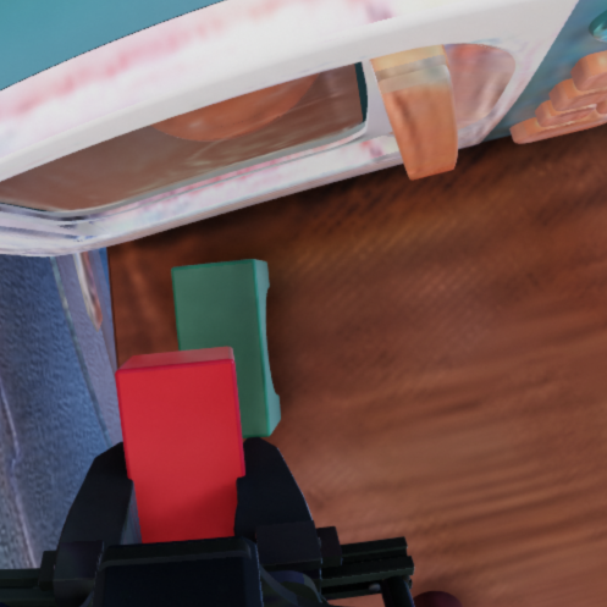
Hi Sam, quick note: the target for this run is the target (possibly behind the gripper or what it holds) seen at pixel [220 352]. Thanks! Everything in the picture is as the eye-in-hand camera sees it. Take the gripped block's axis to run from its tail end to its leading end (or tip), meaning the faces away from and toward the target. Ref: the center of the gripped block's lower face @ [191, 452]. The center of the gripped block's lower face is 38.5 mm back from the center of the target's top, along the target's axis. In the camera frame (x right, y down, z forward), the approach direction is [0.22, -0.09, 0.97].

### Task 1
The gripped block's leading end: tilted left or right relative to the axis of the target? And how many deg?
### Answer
Left, 12°

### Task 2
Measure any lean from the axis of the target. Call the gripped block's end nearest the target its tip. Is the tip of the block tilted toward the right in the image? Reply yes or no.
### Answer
no

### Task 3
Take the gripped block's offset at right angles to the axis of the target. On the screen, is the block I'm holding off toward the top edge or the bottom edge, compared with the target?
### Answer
bottom

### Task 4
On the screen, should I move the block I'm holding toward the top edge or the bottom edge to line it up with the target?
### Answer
top

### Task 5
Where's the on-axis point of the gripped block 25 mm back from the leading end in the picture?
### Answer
[187, 477]

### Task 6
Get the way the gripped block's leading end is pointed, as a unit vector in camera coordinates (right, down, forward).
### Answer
[0.00, -0.11, 0.99]

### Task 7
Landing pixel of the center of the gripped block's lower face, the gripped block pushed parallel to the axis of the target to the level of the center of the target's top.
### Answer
[219, 425]

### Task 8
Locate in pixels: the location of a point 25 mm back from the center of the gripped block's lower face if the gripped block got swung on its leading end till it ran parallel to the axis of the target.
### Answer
[167, 475]
